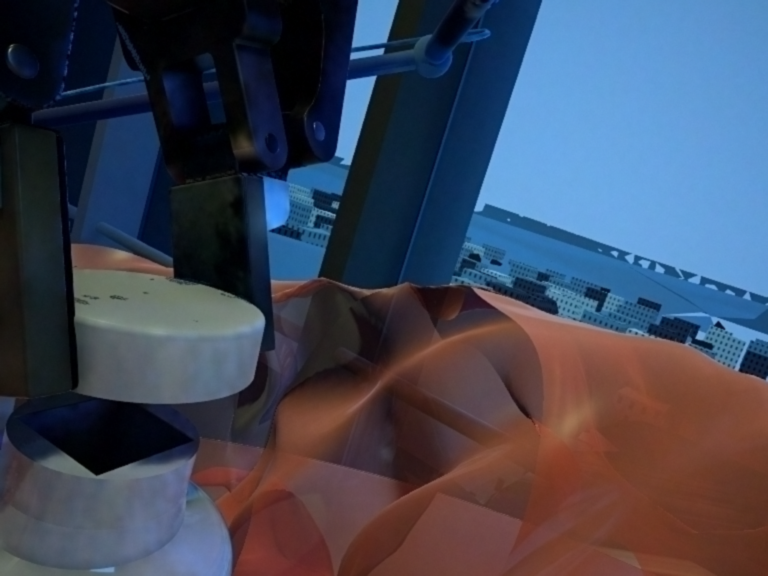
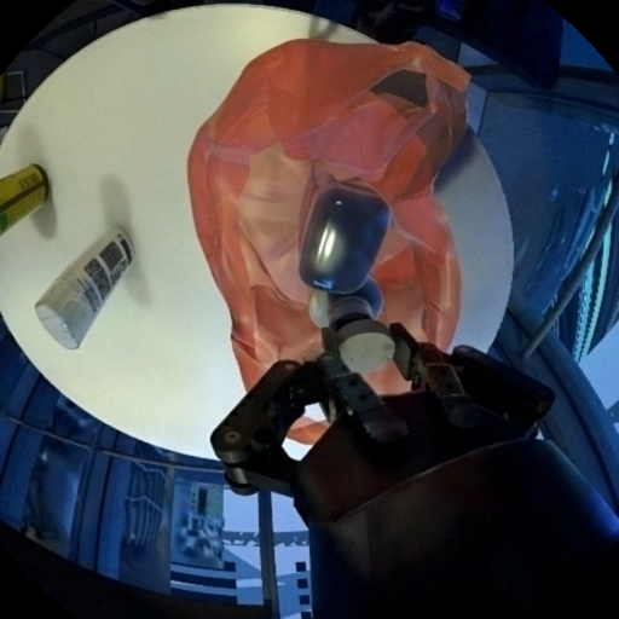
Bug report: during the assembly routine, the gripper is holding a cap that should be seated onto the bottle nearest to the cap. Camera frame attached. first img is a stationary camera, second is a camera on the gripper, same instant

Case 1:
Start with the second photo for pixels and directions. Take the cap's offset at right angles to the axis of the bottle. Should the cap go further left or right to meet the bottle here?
left
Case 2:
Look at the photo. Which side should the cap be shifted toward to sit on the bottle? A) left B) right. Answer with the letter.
A
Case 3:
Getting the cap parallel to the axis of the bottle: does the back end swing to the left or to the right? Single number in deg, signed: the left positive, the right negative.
0
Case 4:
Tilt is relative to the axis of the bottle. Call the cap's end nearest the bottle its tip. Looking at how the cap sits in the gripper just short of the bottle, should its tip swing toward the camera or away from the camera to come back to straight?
Its tip should swing 5° toward the camera.
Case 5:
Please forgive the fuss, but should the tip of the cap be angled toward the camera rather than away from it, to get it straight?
Yes
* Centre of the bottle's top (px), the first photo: (110, 428)
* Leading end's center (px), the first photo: (143, 357)
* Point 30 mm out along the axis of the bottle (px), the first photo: (150, 268)
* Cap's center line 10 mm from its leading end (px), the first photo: (153, 304)
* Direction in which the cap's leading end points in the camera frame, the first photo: [-0.23, 0.96, 0.15]
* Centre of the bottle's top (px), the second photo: (352, 329)
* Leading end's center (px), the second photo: (361, 342)
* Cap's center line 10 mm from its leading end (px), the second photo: (364, 354)
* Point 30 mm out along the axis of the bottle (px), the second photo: (361, 365)
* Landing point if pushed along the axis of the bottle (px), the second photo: (358, 328)
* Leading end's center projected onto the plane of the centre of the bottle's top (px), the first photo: (127, 422)
